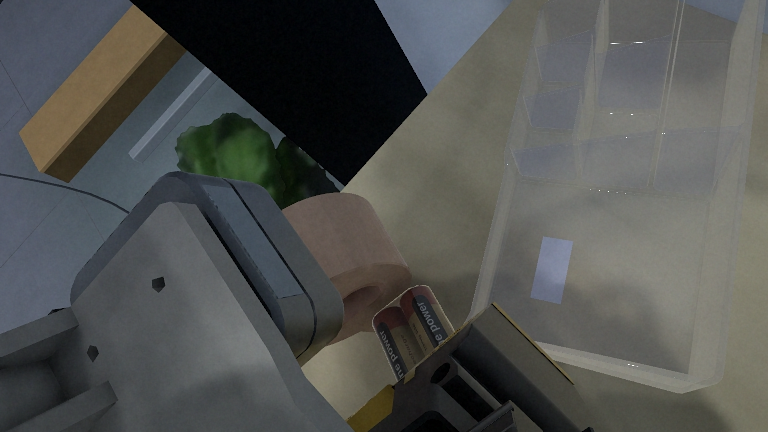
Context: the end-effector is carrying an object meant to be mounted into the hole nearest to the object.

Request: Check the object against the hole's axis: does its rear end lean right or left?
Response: left
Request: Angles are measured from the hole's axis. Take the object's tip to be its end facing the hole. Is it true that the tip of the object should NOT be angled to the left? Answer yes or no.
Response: no
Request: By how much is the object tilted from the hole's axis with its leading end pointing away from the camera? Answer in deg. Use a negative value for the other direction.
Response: 11
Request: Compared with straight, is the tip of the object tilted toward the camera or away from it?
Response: The tip is tilted 11° away from the camera.
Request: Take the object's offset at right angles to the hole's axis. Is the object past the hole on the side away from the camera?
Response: Yes
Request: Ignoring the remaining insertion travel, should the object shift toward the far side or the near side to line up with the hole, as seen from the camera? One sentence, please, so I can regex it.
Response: It should shift toward the near side.
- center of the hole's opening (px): [344, 310]
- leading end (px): [400, 303]
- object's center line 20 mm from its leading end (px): [420, 344]
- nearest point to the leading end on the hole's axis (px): [349, 320]
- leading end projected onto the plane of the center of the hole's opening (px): [395, 294]
